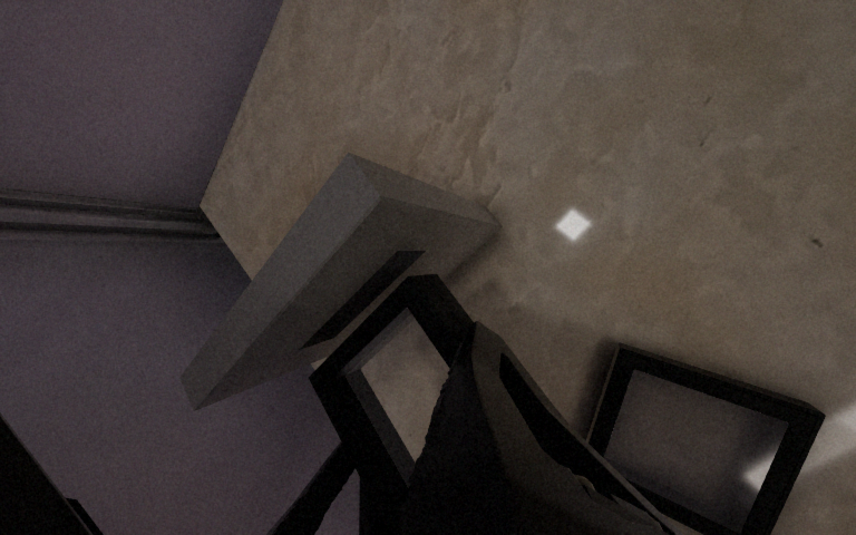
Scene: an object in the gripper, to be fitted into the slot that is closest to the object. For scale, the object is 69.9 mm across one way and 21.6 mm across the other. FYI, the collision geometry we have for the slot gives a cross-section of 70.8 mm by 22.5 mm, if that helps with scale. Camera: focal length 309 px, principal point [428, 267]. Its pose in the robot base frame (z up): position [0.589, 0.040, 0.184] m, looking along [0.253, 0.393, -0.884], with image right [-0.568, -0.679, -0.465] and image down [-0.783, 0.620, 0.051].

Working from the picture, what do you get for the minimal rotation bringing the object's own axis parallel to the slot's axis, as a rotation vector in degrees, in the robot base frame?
[0, -3, -2]

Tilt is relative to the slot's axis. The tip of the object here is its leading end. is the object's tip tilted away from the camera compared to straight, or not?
yes

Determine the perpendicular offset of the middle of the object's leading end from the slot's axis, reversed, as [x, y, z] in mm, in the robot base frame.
[0.0, 0.0, -3.4]

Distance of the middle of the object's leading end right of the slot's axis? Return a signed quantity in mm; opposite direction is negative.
-2.1

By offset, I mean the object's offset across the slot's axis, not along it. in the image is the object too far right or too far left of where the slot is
too far left

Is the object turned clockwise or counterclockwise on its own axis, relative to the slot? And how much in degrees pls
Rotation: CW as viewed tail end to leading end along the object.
0.1 deg counterclockwise

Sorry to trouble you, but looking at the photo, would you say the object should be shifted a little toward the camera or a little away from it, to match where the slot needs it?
away

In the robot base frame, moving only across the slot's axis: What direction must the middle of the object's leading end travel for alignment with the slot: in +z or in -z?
-z
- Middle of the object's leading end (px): [370, 326]
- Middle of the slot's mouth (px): [360, 301]
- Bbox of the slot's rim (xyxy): [298, 250, 426, 350]
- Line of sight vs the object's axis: 74.8 deg
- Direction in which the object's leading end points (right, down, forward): [-0.57, -0.76, 0.31]
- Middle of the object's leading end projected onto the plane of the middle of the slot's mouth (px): [355, 303]
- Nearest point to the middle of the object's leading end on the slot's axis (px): [375, 325]
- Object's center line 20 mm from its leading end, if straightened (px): [395, 367]
